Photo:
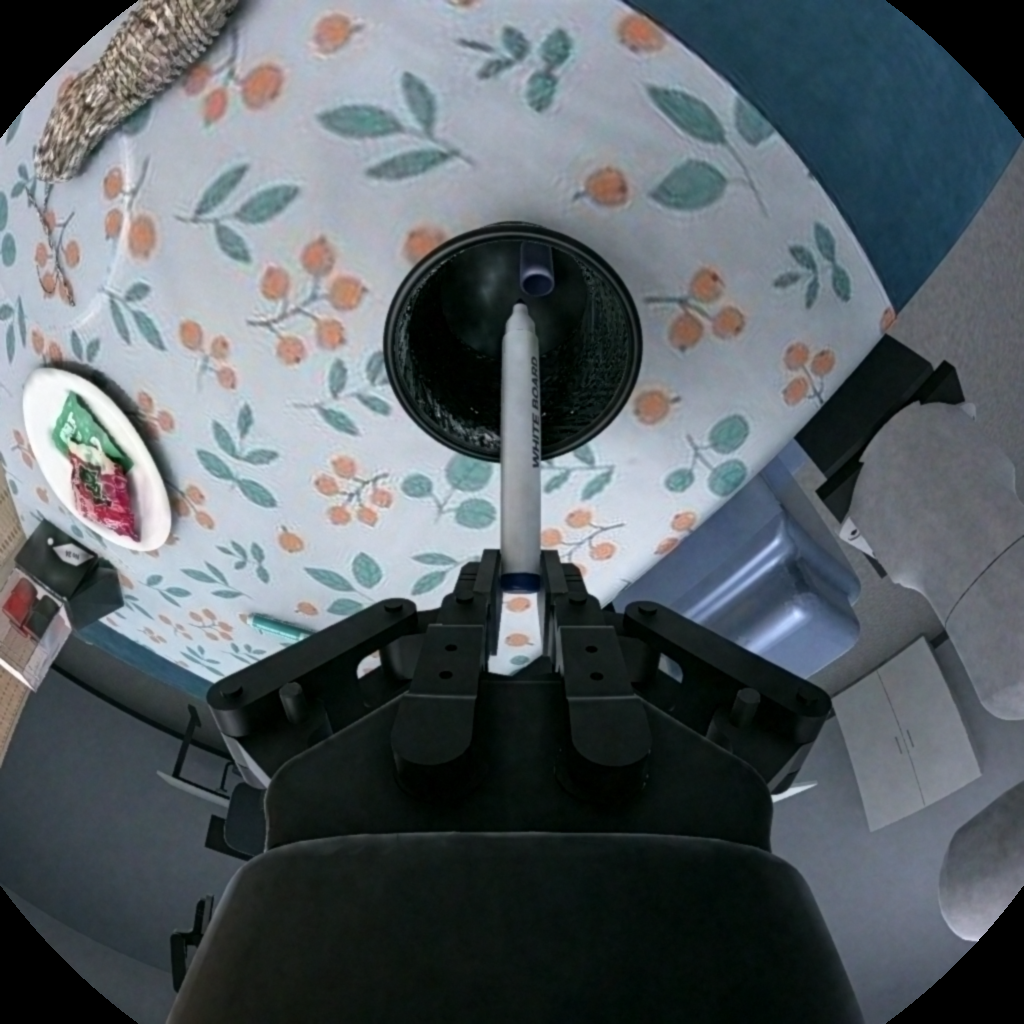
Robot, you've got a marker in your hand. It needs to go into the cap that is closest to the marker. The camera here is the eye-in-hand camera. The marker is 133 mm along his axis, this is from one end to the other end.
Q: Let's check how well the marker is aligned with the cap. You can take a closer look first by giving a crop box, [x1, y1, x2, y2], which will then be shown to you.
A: [470, 250, 590, 370]
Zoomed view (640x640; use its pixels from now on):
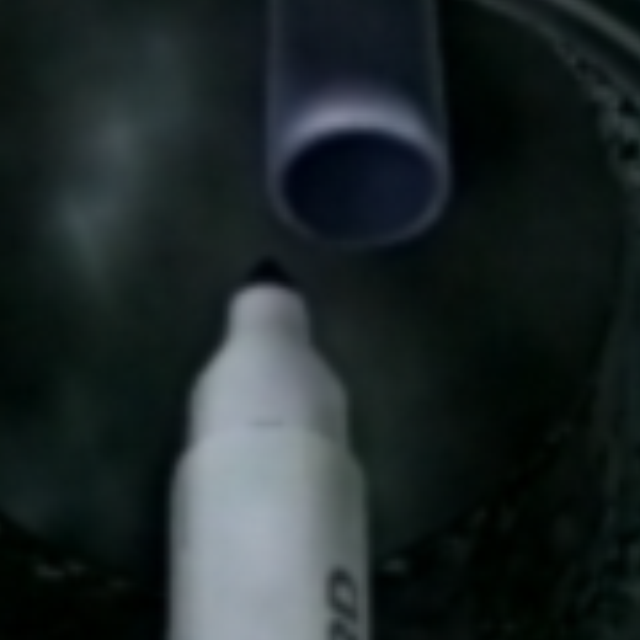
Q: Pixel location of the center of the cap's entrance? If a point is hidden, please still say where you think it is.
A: (359, 187)
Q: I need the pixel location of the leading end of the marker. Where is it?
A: (267, 264)
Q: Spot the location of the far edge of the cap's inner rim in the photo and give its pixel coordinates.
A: (359, 240)
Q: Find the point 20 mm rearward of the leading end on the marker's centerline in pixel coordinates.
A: (268, 429)
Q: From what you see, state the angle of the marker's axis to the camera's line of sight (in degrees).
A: 44.4
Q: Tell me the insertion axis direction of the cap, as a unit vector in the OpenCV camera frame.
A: [0.01, -0.96, 0.29]
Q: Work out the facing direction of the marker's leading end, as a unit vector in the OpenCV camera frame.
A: [0.01, -0.95, 0.31]
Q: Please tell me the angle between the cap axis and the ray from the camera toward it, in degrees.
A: 43.6
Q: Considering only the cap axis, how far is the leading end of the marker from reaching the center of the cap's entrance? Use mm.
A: 6.0 mm
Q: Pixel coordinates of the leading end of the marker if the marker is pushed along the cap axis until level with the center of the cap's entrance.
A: (267, 218)
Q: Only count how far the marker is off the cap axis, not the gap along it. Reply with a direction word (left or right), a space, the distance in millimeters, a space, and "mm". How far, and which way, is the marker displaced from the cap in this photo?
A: left 8.2 mm
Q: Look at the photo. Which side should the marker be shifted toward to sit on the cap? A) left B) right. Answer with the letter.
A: B
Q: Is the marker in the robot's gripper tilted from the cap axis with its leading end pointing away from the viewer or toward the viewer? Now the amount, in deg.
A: 1.0° away
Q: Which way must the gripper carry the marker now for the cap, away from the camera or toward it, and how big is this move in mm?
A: Toward the camera, 3.8 mm.
